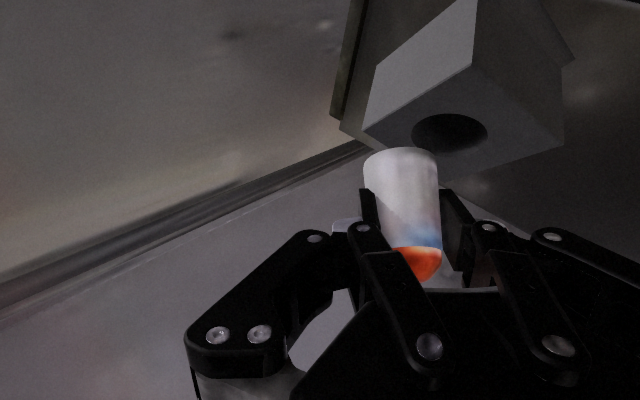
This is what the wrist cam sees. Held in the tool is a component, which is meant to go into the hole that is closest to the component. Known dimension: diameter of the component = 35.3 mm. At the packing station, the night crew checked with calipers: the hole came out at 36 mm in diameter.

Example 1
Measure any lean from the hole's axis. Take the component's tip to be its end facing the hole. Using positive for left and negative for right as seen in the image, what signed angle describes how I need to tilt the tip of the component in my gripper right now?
-13°

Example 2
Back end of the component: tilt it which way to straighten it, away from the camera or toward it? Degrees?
Toward the camera, 5°

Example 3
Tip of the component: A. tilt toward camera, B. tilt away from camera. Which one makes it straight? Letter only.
B

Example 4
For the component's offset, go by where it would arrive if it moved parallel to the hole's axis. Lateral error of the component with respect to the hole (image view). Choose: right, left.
Left

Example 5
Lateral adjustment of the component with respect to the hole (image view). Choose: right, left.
Right
